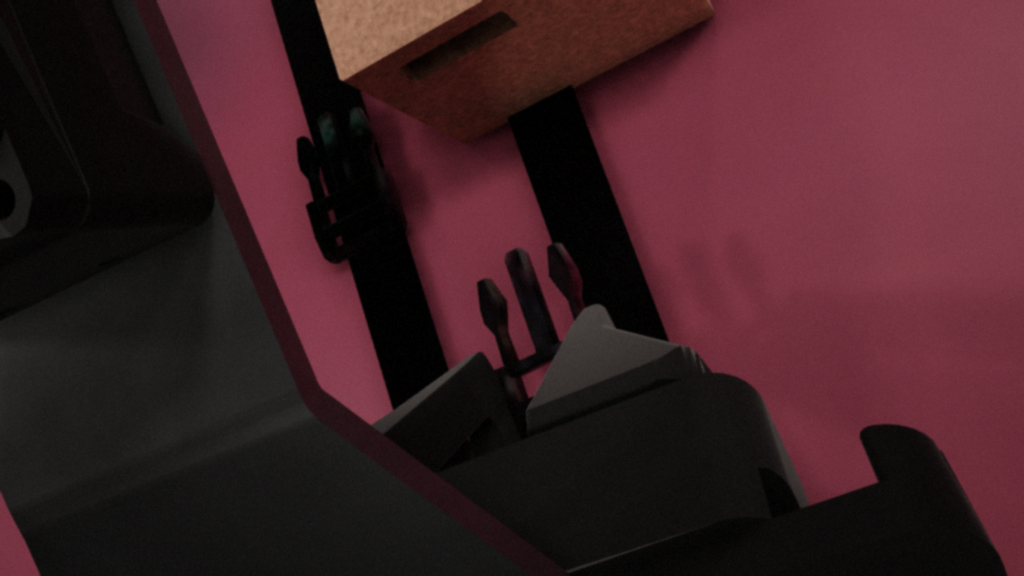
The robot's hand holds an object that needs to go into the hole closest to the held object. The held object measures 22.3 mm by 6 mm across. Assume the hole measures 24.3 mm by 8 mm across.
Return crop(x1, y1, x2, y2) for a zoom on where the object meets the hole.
crop(210, 0, 750, 540)
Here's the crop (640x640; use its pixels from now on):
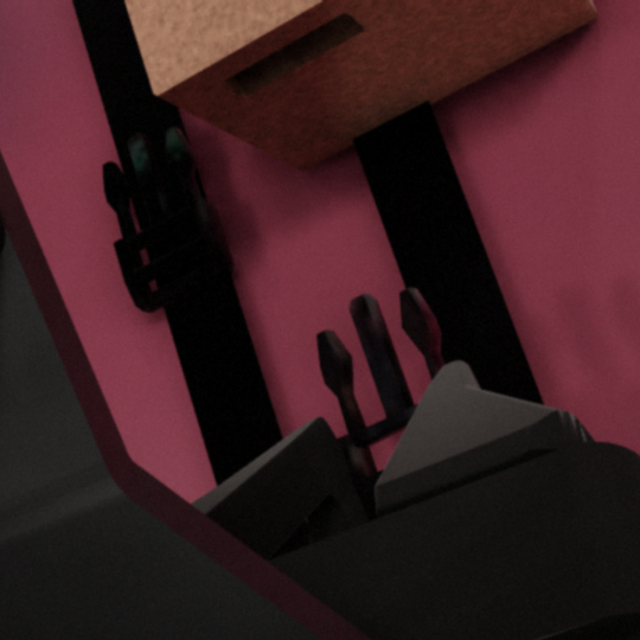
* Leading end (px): [360, 298]
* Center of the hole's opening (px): [292, 56]
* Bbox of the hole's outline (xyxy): [219, 11, 366, 97]
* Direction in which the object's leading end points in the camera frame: [-0.32, -0.91, 0.26]
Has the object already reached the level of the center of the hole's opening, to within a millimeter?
No
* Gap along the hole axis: 39.7 mm
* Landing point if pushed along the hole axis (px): [288, 87]
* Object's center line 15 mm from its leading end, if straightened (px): [390, 383]
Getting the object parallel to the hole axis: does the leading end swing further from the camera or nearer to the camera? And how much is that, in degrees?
1 degree nearer
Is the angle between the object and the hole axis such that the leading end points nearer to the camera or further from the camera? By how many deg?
1 degree further
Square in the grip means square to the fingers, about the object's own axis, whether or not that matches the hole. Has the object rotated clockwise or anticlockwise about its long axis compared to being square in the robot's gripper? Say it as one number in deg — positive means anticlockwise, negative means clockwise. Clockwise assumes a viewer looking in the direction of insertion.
11
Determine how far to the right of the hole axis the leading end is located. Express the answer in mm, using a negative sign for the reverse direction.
-2.3
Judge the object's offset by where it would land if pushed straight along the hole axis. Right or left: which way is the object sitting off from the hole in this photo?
left
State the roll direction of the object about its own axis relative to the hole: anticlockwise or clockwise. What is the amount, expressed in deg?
5 degrees anticlockwise
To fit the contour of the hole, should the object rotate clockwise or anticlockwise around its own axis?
Clockwise
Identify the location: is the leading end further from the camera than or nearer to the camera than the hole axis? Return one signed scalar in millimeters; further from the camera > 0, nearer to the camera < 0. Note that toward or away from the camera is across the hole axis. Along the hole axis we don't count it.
9.8
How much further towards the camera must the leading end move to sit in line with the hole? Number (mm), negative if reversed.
9.8
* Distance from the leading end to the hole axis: 10.1 mm
